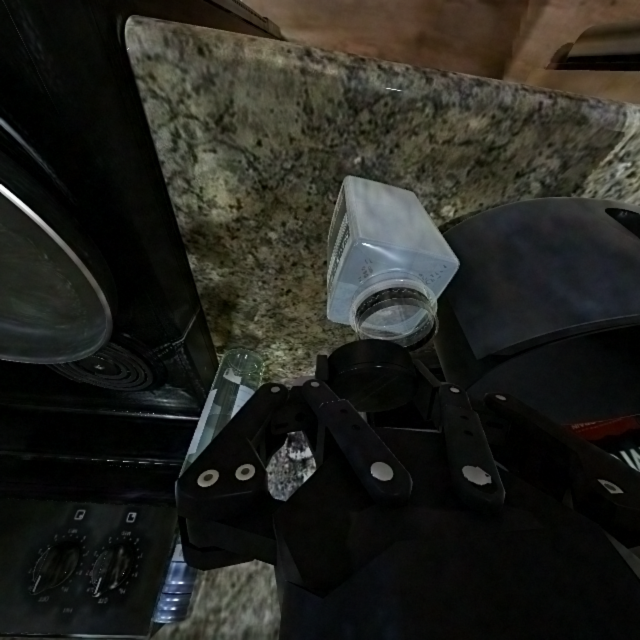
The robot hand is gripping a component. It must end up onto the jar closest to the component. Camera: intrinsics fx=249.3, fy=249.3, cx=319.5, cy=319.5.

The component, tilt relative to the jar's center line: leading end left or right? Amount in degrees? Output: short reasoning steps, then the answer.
Leading end at (367, 365)
10 mm back along its center line: (369, 379)
If it were straight, that would be at (369, 379)
The difference has a component of 0.1 px left
At about 1.63 px/mm, that's 0.1 / 1.63 = 0.1 mm
Its rear end leans asin(0.1 / 10) = 1° that way, so its leading end points right
=> 1° right

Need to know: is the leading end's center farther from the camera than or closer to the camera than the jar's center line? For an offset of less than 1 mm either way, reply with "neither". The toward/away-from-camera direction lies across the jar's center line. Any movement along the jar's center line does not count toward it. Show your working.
Leading end at (367, 365), jar at (396, 332)
Gap along the axis ≈ 8.7 mm
Pushed straight on, it lands at (366, 354)
Its miss has a component of 17.1 px farther from the camera
Scale that way ≈ 0.97 px/mm
Offset = 17.1 / 0.97 = 17.6 mm
=> Farther

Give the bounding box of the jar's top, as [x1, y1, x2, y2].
[356, 302, 438, 356]

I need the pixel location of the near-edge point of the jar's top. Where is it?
(393, 303)
